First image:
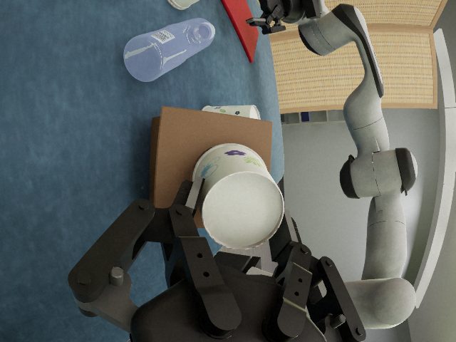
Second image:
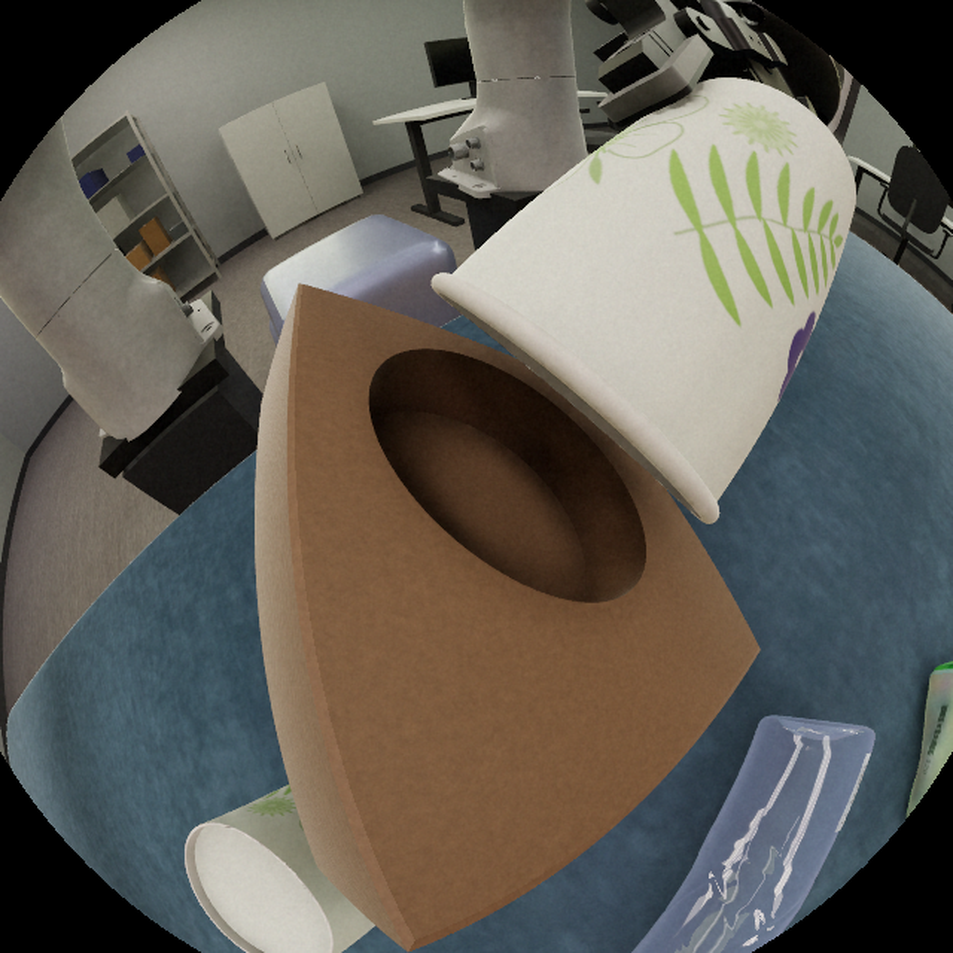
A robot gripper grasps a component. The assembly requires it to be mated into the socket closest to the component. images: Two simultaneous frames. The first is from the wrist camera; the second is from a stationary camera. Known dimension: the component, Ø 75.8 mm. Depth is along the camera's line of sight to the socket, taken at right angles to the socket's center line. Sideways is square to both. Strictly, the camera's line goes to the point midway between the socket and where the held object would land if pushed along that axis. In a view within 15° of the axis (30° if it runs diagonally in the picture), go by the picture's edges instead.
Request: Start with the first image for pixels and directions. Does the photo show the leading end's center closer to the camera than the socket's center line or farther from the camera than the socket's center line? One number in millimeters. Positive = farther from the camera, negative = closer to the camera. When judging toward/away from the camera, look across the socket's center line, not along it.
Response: -0.2
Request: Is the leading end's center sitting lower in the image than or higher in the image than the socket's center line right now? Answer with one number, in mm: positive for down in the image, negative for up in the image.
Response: -0.2
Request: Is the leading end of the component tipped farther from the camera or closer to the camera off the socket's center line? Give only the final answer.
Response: farther
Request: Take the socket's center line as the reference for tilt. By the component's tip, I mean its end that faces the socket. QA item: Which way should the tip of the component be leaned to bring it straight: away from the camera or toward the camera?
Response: The tip should be leaned 12° toward the camera.
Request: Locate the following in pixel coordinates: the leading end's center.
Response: [230, 180]
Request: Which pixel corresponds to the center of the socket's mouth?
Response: [226, 180]
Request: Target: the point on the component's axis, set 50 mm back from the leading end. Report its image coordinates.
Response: [236, 195]
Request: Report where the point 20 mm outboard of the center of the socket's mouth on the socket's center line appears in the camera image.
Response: [232, 181]
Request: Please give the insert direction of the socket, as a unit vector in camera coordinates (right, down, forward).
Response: [-0.32, -0.01, 0.95]
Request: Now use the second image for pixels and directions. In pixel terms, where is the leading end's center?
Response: [573, 404]
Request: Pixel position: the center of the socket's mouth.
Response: [530, 451]
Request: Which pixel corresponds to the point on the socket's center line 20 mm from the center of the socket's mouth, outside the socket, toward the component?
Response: [587, 386]
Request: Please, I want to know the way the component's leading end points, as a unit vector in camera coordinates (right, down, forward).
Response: [-0.60, 0.74, 0.29]
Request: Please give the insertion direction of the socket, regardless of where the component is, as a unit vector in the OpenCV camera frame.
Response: [-0.53, 0.64, 0.56]
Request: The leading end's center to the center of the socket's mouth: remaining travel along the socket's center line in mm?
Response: 15.1 mm
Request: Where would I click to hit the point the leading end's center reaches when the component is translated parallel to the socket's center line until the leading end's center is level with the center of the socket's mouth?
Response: [531, 452]
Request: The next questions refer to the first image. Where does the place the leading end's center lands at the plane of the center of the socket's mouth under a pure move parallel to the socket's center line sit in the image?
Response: [225, 180]
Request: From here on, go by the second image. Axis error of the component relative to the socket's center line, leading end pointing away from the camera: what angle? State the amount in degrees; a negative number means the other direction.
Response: -17
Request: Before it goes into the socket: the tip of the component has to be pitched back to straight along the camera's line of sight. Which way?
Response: Away from the lens
